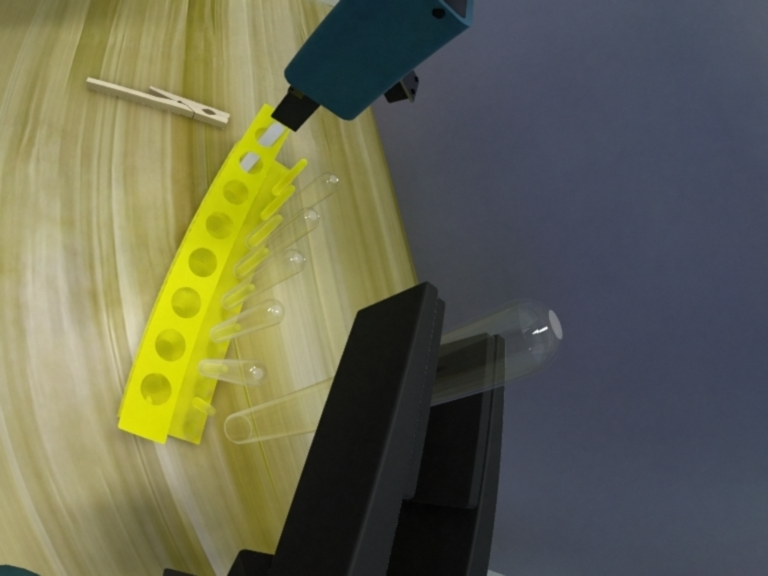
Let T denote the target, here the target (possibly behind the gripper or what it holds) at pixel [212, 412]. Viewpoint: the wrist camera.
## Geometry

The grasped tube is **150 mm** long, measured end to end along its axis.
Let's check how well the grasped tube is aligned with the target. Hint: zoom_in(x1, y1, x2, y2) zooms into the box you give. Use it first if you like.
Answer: zoom_in(170, 360, 270, 460)
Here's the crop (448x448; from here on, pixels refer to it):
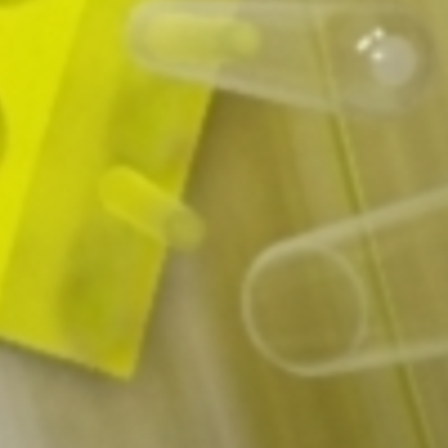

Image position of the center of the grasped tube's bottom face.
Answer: (306, 307)

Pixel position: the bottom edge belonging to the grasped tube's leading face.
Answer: (312, 376)

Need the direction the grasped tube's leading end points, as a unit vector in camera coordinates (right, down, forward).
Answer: [-0.67, 0.40, 0.62]

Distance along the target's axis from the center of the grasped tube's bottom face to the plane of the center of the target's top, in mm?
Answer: Hard to tell from nearly end-on: about 69 to 97 mm. A look from the side would help.

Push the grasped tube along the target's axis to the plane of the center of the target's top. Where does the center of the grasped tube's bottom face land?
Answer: (161, 222)

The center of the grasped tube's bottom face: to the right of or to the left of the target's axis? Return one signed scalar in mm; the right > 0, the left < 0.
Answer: -4.4

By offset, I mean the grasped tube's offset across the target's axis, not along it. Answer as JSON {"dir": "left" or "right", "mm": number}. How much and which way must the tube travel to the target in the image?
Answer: {"dir": "right", "mm": 4.4}

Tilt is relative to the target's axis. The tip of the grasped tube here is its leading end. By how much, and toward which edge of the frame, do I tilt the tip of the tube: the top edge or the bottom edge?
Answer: 13° toward the top edge

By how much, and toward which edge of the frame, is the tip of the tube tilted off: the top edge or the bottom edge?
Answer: 13° toward the bottom edge

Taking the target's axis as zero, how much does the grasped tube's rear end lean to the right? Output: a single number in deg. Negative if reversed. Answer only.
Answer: 5

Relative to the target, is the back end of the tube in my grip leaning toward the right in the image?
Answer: Yes

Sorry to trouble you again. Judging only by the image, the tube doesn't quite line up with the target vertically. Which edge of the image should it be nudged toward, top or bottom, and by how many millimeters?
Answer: Bottom, 1.5 mm
